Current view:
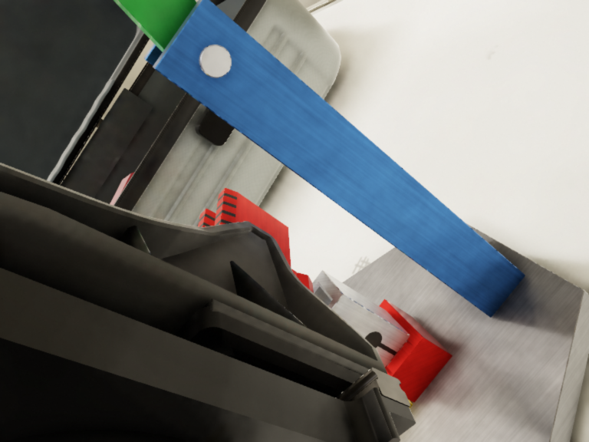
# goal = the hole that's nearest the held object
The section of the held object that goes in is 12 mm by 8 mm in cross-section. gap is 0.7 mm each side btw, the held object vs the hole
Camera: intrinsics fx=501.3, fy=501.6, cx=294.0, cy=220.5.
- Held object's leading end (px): (310, 295)
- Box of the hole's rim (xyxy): [303, 283, 331, 319]
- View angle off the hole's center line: 54 deg
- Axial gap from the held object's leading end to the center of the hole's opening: 6.4 mm
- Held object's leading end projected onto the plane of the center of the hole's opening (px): (321, 302)
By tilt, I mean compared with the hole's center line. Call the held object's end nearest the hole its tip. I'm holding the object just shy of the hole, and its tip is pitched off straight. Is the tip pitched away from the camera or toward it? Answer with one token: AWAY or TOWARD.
TOWARD
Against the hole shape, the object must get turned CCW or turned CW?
CCW
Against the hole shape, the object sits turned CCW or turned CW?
CW
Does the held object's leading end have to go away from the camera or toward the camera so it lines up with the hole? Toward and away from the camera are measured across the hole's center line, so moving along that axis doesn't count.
Away
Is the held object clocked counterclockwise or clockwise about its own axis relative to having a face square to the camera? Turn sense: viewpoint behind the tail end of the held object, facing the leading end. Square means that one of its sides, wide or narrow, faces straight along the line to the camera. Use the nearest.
Clockwise
